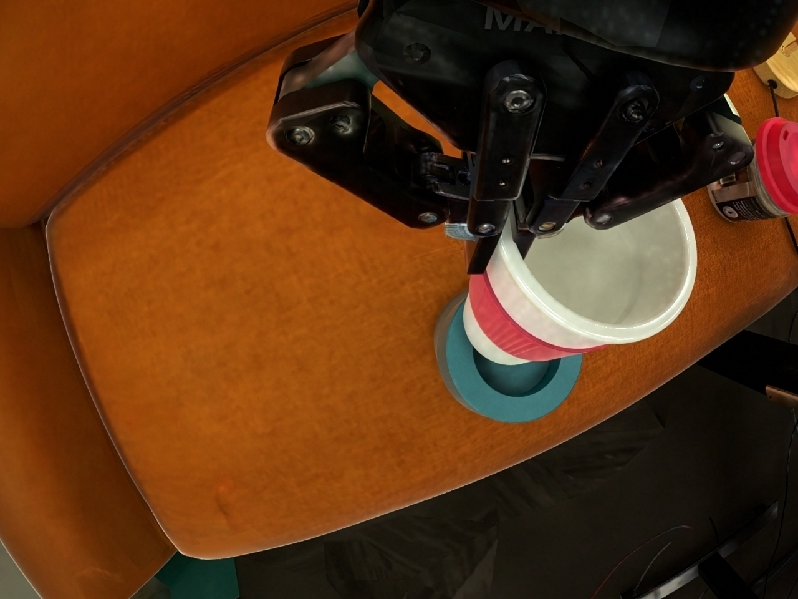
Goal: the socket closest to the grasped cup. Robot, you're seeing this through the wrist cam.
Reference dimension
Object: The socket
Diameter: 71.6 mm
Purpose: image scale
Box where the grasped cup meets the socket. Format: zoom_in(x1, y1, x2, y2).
zoom_in(400, 170, 700, 470)
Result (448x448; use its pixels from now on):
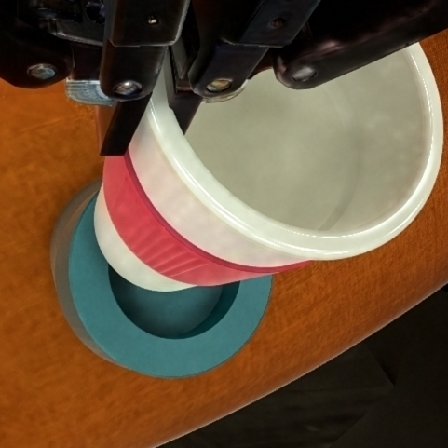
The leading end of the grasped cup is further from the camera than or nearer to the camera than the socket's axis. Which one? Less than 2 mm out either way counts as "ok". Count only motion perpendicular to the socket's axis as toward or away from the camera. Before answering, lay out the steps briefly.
Leading end at (162, 221), socket at (177, 267)
Gap along the axis ≈ 6.6 mm
Pushed straight in, it lands at (158, 223)
Its miss has a component of 6.2 px nearer to the camera
Scale that way ≈ 1.87 px/mm
Offset = 6.2 / 1.87 = 3.3 mm
Final answer: Nearer
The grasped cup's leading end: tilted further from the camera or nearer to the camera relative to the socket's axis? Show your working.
Leading end at (162, 221)
50 mm back along its center line: (191, 194)
If it were straight, that would be at (201, 205)
The difference has a component of 5.8 px nearer to the camera
At about 2.2 px/mm, that's 5.8 / 2.2 = 2.6 mm
Its back end leans asin(2.6 / 50) = 3° that way, so its leading end points further from the camera
Final answer: Further
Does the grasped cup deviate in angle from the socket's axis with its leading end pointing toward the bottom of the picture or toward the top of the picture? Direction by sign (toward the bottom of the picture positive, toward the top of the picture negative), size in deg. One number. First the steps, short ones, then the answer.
Leading end at (162, 221)
50 mm back along its center line: (191, 194)
If it were straight, that would be at (201, 205)
The difference has a component of 13.6 px toward the top of the picture
At about 2.43 px/mm, that's 13.6 / 2.43 = 5.6 mm
Its back end leans asin(5.6 / 50) = 6° that way, so its leading end points toward the bottom of the picture
Final answer: 6
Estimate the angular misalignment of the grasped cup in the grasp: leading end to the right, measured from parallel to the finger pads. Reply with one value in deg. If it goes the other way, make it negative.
-2
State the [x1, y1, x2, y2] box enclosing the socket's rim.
[108, 196, 241, 339]
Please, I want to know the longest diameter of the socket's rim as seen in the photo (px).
143 px
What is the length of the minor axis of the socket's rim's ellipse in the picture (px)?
132 px
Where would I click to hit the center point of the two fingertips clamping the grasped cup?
(137, 119)
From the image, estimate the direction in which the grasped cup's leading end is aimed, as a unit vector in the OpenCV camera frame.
[0.01, 0.27, 0.96]
